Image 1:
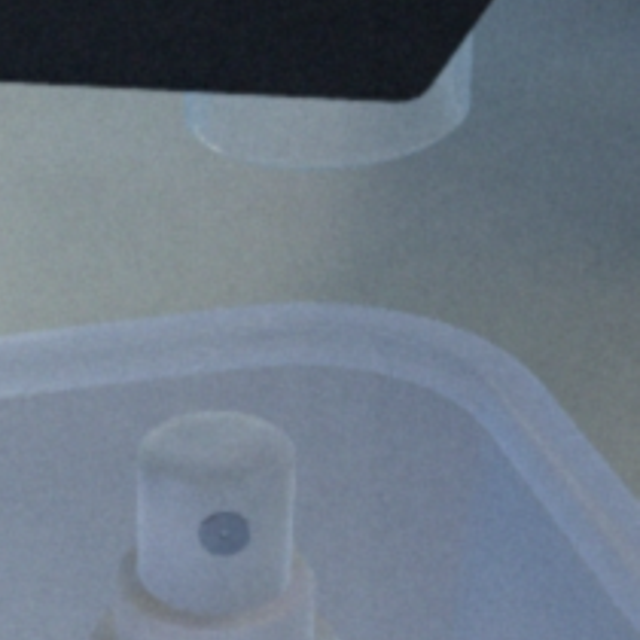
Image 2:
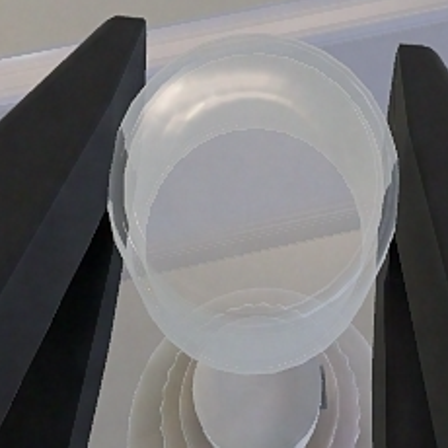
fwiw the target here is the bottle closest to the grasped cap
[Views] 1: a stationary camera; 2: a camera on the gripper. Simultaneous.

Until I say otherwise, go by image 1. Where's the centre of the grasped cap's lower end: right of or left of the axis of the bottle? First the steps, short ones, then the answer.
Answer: Bottom at [325, 115], bottle at [216, 444]
Gap along the axis ≈ 30.6 mm
Pushed straight on, it lands at [309, 443]
Its miss has a component of 92.4 px right
Scale that way ≈ 11.77 px/mm
Offset = 92.4 / 11.77 = 7.9 mm
Final answer: right
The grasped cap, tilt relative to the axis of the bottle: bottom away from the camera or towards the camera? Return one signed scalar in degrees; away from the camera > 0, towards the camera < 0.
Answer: 1
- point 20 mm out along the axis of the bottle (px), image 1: [220, 239]
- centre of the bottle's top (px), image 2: [257, 385]
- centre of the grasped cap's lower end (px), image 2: [253, 240]
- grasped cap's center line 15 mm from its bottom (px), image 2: [254, 206]
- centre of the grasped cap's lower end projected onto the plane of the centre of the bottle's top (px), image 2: [259, 303]
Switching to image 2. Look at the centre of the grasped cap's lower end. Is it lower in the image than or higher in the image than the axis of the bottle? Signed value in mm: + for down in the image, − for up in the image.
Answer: -7.9
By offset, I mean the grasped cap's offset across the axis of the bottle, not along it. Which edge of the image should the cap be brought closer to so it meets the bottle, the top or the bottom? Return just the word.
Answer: bottom
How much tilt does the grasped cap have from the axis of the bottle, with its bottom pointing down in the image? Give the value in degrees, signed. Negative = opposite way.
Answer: -2
